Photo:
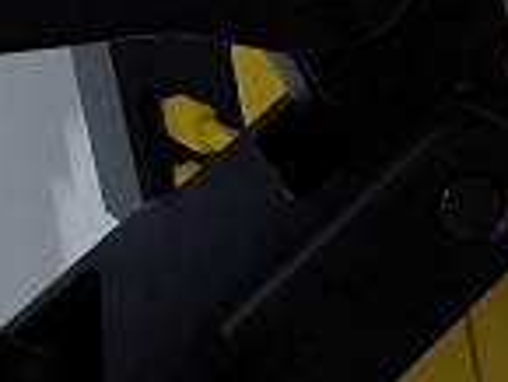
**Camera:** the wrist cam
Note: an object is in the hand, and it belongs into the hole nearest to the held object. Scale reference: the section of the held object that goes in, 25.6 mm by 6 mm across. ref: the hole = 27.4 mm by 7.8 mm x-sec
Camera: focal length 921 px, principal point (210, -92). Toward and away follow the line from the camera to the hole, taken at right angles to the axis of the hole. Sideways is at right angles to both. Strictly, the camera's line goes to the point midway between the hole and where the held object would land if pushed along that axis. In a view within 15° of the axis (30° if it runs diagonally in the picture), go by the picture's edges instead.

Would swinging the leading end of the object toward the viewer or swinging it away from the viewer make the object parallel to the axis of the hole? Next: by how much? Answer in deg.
1.1° away
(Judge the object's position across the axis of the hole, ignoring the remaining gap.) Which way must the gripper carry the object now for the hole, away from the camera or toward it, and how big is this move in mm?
Away from the camera, 3.0 mm.
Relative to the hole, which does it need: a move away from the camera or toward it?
away
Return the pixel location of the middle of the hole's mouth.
(161, 141)
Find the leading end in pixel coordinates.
(170, 143)
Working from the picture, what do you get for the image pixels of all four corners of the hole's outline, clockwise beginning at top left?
(135, 92), (164, 84), (186, 188), (158, 198)
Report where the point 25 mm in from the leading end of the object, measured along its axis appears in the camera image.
(214, 167)
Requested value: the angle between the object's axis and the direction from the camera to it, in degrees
25.3
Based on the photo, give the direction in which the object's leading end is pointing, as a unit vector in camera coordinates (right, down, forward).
[-0.42, 0.03, 0.91]
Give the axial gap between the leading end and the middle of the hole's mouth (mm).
12.2
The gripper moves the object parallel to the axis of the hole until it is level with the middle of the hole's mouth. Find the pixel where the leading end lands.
(152, 134)
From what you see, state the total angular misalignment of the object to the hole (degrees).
1.7
